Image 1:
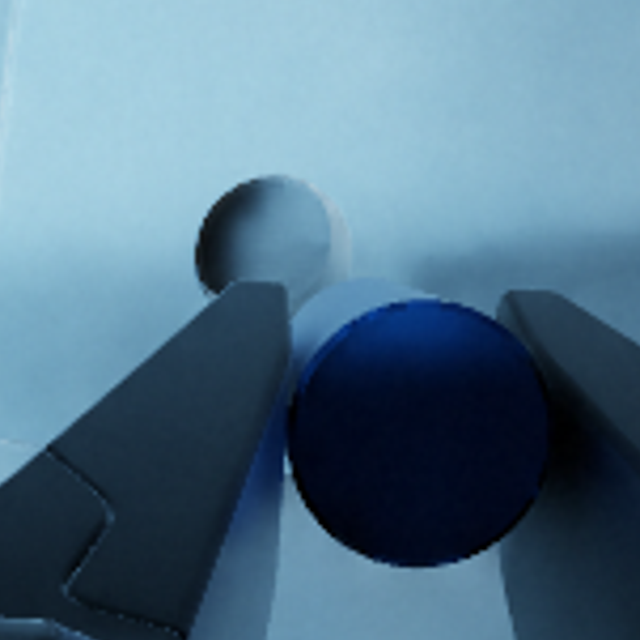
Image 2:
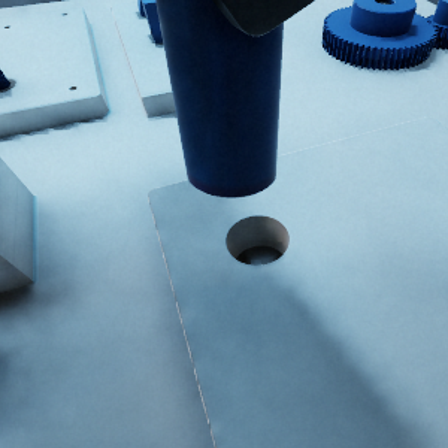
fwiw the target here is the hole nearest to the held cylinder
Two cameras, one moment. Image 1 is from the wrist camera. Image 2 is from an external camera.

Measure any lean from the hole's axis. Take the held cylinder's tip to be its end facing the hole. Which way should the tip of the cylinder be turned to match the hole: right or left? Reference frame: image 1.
Left
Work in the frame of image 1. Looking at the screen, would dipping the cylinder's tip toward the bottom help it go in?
No
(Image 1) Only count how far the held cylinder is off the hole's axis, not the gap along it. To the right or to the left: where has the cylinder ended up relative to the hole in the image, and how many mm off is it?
To the right, 5.1 mm
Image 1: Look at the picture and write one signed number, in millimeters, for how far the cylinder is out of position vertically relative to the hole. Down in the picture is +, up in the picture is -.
+6.1 mm
